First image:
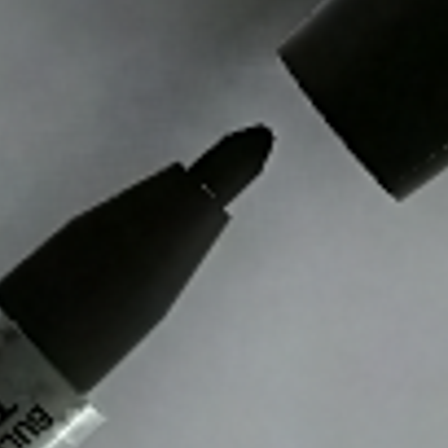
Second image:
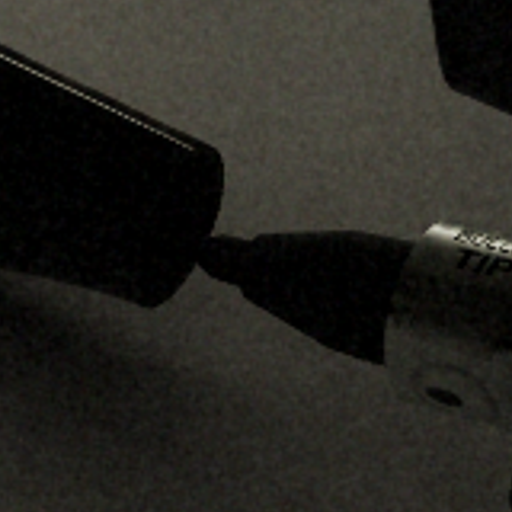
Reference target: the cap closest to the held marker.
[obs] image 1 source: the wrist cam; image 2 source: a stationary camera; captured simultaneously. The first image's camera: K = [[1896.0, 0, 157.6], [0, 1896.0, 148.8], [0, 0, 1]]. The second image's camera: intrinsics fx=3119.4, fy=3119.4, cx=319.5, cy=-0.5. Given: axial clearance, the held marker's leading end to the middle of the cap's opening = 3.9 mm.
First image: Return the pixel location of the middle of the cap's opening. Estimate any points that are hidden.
[338, 124]
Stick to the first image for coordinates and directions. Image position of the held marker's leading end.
[270, 129]
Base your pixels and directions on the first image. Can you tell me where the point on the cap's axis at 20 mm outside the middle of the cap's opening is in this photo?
[141, 282]
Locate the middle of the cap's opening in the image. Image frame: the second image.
[178, 227]
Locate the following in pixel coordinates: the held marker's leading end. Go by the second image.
[192, 249]
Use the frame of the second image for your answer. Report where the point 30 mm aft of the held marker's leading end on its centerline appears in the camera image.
[498, 329]
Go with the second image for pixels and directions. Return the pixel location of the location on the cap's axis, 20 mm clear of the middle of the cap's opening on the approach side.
[375, 312]
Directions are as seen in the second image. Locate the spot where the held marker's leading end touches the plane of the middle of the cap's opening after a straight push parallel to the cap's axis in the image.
[153, 232]
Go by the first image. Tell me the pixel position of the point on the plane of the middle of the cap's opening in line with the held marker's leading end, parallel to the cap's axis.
[311, 96]
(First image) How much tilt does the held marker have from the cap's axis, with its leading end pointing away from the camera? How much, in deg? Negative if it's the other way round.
+11
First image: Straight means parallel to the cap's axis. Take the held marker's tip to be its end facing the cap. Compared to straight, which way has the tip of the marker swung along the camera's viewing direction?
Away from the camera
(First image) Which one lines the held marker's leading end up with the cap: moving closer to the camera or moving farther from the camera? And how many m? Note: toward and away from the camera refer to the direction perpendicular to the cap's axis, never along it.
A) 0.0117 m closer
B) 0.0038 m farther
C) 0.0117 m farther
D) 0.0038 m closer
B
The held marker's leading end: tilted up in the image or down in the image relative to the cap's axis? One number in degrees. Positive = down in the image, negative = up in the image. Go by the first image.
-4
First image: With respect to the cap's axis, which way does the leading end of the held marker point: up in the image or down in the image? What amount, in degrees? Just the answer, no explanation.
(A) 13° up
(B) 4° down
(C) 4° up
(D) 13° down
C
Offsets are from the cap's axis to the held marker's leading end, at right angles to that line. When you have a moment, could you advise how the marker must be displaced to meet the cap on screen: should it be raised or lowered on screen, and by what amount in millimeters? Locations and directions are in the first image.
Lowered, 3.0 mm
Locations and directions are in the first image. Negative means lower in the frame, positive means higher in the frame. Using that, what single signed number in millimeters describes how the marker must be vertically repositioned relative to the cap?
-3.0 mm
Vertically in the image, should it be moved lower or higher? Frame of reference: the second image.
Higher
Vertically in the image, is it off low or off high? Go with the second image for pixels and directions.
Low
